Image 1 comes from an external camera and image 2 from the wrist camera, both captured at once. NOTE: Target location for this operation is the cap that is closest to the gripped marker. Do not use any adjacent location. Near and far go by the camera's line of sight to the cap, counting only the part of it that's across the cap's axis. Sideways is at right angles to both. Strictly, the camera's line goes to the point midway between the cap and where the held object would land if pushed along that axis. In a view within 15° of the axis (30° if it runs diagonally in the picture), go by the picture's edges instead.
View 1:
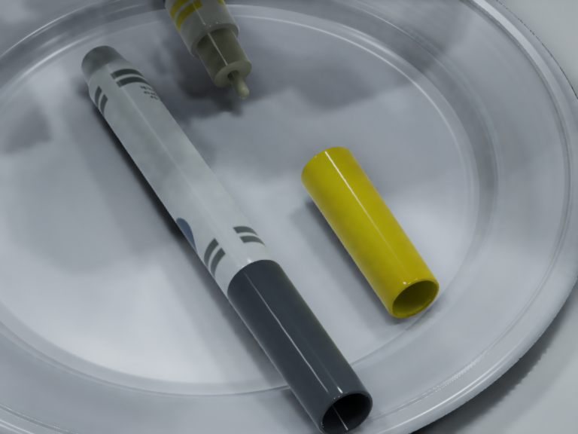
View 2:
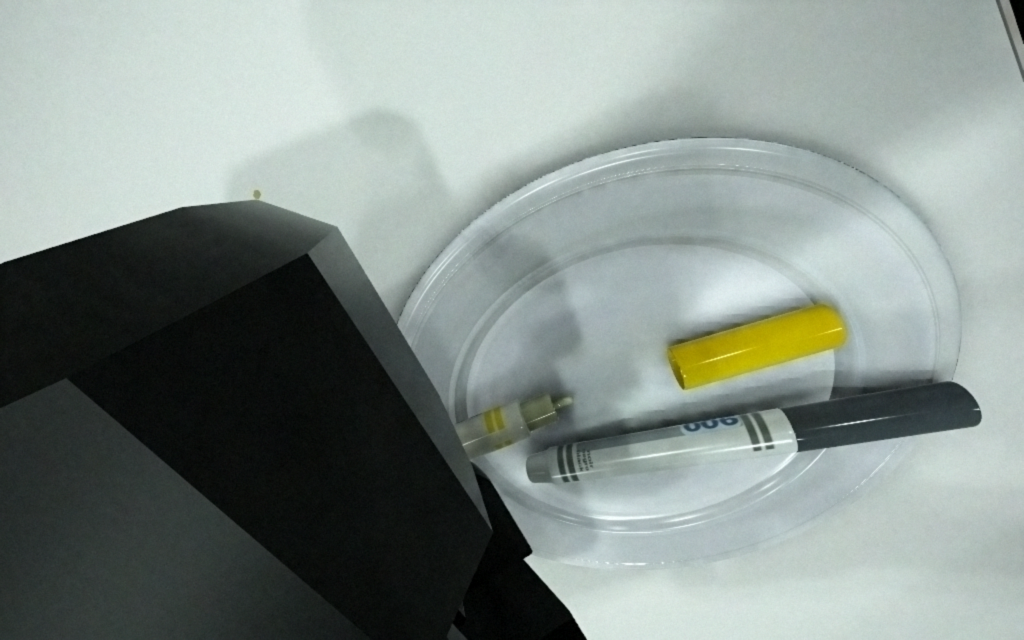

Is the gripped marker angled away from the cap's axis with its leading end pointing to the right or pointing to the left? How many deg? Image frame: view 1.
4° left
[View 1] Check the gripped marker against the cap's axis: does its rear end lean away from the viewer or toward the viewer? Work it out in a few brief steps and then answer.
Leading end at (245, 97)
30 mm back along its center line: (197, 10)
If it were straight, that would be at (196, 22)
The difference has a component of 10.6 px toward the viewer
At about 2.48 px/mm, that's 10.6 / 2.48 = 4.3 mm
Its rear end leans asin(4.3 / 30) = 8° that way, so its leading end points away from the viewer
Final answer: toward
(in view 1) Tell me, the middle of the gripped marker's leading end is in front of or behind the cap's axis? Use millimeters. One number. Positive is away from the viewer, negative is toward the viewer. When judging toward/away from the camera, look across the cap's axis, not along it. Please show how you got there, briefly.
View 1: leading end at (245, 97), cap at (326, 167)
View 2: leading end at (573, 398), cap at (675, 368)
Let g be the gap along the axis, d the offset away from view 1's camera, and s the offset to the right in view 1
s ≈ -7.0 mm
In view 1 it looks 26.8 mm out along the axis: 0.81 g - 0.58 d = 26.8
In view 2 it looks 0.0 mm across the axis (down is positive): -0.89 d - 0.45 s = 0.0
Solving: g = 35.6 mm, d = 3.5 mm
Final answer: 3.5
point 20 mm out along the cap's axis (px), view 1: (290, 114)
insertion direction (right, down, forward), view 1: [0.45, 0.69, -0.57]
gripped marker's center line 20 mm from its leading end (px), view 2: (522, 418)
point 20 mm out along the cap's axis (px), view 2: (615, 386)
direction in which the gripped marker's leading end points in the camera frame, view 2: [0.92, -0.38, -0.05]
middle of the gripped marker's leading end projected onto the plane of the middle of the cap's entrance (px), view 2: (672, 369)
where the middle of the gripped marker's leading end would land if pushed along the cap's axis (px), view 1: (307, 190)
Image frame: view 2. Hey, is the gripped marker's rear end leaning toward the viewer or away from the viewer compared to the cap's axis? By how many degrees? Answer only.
7° toward
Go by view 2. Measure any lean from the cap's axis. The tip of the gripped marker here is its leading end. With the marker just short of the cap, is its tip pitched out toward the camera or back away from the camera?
Back away from the camera
